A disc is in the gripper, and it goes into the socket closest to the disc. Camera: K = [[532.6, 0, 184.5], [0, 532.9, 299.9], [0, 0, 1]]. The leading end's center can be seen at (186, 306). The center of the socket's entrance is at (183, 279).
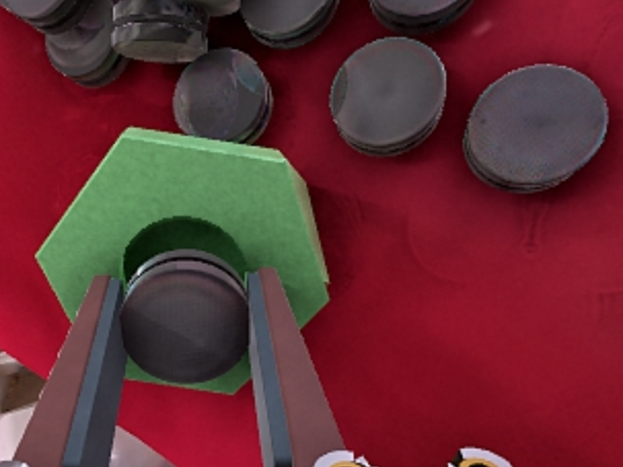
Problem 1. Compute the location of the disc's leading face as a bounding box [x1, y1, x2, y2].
[124, 248, 248, 358]
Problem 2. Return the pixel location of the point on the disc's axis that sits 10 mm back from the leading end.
(185, 324)
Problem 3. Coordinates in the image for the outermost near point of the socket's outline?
(189, 216)
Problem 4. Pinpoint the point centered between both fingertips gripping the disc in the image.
(186, 308)
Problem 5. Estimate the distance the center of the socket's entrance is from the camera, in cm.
14.7 cm
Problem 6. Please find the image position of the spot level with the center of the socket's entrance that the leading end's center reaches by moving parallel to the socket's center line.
(187, 295)
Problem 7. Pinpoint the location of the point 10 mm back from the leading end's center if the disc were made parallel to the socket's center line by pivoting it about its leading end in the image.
(184, 323)
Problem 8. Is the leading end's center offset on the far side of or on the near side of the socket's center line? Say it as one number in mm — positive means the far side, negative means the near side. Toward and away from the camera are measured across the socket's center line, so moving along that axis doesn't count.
4.9
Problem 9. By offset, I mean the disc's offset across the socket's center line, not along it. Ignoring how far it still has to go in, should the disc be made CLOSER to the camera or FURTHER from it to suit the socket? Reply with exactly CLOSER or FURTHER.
CLOSER
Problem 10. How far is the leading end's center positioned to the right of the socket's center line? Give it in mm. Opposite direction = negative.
1.7
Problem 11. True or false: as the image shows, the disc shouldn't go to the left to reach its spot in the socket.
False
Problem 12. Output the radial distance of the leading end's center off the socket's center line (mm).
5.2
